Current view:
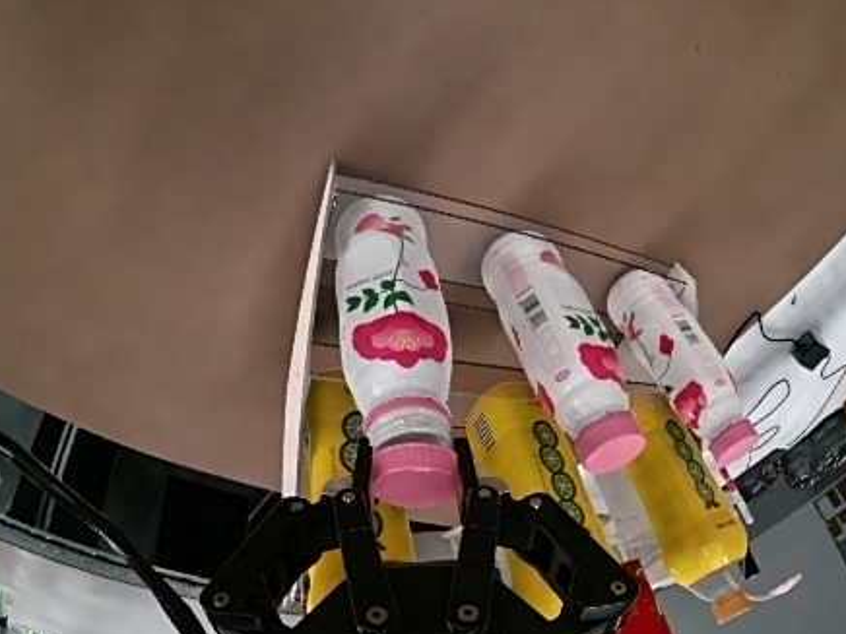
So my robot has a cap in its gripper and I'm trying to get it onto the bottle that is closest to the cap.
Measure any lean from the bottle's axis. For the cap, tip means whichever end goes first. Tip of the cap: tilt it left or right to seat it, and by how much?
Left by 7°
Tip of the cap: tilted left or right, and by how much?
Right by 7°
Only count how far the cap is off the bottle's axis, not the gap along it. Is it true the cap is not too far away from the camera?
No
